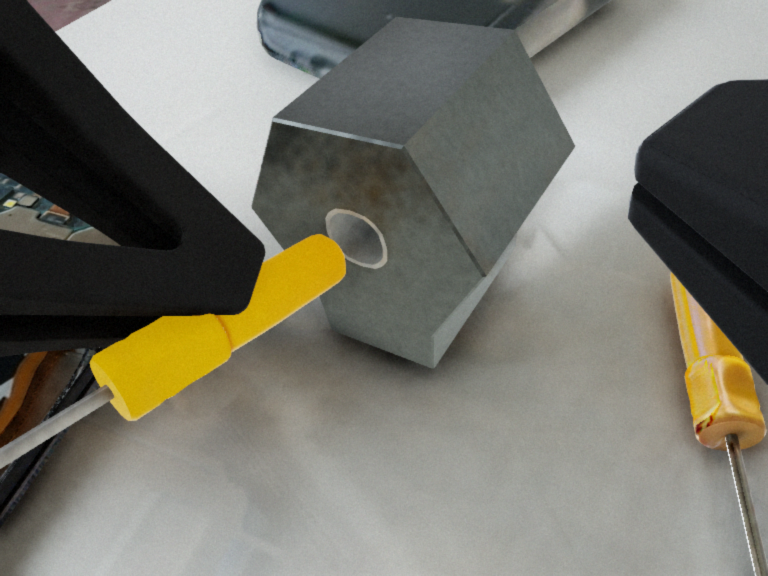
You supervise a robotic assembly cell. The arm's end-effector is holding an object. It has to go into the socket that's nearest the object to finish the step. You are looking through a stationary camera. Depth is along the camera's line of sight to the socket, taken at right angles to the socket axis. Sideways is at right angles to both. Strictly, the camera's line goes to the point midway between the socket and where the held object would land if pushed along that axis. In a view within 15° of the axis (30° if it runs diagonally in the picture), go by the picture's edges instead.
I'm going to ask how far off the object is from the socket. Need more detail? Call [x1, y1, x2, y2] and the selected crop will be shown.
[160, 170, 440, 450]
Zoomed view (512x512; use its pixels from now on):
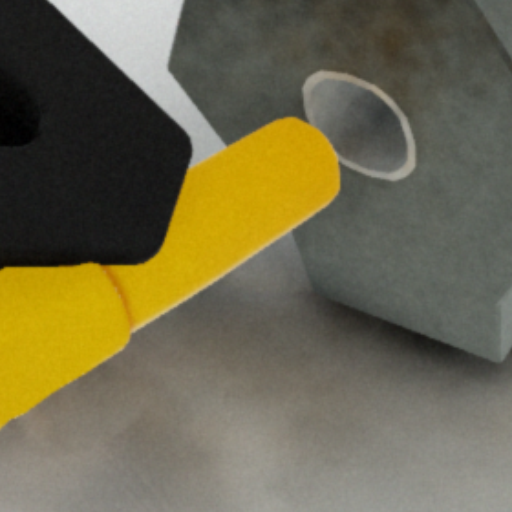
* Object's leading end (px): (316, 153)
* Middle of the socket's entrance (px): (358, 126)
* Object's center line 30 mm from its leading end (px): (100, 287)
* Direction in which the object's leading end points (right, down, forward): [0.69, -0.48, 0.54]
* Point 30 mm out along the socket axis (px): (202, 300)
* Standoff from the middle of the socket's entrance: 6.7 mm
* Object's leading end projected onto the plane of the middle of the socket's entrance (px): (348, 118)

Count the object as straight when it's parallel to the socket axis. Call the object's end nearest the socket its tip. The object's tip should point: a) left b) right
a
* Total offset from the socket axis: 1.5 mm
